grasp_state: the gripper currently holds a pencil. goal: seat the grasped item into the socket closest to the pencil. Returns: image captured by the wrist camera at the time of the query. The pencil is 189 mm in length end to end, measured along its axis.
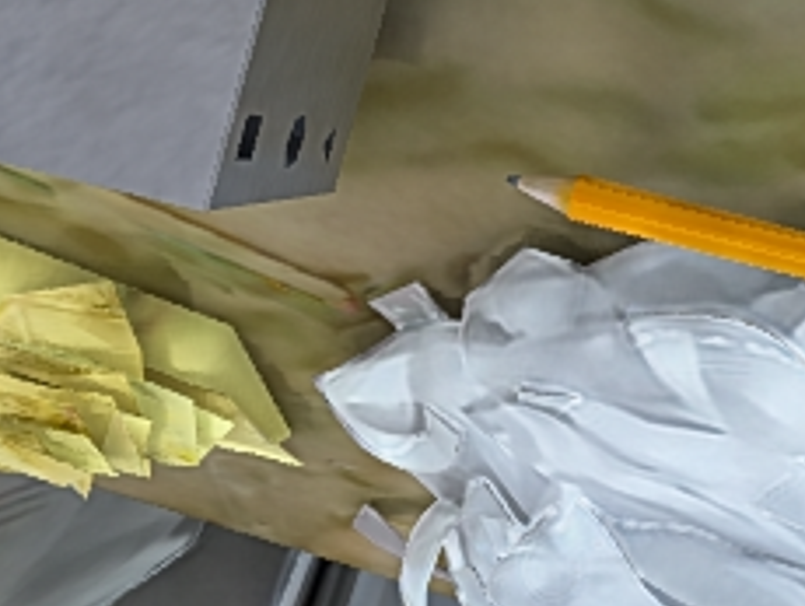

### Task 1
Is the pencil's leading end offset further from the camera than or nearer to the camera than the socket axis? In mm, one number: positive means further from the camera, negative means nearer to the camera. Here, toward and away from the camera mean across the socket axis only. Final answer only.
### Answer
-0.4

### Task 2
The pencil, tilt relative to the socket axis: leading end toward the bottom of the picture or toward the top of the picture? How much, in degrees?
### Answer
0 degrees

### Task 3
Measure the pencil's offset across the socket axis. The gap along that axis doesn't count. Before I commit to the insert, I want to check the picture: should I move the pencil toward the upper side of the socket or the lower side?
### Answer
Move it toward the lower side in the picture.

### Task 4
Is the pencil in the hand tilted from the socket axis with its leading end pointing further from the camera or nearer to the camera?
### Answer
further
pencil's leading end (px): (507, 178)
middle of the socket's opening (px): (295, 141)
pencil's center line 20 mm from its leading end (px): (624, 208)
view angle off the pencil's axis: 80 degrees
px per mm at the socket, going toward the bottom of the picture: 6.3
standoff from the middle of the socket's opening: 32.8 mm
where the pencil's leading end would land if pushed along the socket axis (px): (299, 123)
